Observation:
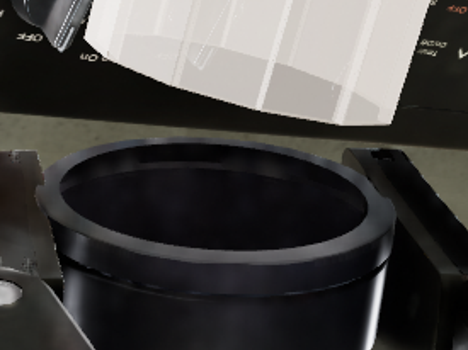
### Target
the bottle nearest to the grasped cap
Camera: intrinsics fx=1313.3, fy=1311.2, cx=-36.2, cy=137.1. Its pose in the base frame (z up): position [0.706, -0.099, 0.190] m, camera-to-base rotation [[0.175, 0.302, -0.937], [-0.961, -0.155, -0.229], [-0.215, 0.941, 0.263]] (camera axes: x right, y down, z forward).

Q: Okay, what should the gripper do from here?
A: Tilt the grasped cap's rear end 11° to the left and 6° toward the viewer, pivoting on its leading end. Shift the grasped cap 1 mm to the left. Then slide it straight on.
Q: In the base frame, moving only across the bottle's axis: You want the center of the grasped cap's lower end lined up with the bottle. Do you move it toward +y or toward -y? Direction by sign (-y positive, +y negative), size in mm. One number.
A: -1
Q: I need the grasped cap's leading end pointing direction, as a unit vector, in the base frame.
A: [0.01, 0.22, -0.97]
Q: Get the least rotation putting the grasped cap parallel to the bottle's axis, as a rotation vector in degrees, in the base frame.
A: [-13, 1, 0]
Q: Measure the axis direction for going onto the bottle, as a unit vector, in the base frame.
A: [0.00, 0.00, -1.00]
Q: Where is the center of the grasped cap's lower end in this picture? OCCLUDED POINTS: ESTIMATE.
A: x=211, y=190
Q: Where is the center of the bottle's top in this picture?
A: x=237, y=74
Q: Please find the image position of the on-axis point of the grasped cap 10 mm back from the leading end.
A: x=206, y=268
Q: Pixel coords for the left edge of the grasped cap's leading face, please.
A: x=38, y=174
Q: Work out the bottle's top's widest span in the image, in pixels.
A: 317
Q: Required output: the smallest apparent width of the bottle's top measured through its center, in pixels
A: 53
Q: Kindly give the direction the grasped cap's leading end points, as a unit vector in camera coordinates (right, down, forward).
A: [0.00, -0.95, -0.32]
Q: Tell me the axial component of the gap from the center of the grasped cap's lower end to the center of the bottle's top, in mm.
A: 14
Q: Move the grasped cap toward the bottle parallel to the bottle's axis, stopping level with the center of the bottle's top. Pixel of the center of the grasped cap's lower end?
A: x=244, y=75
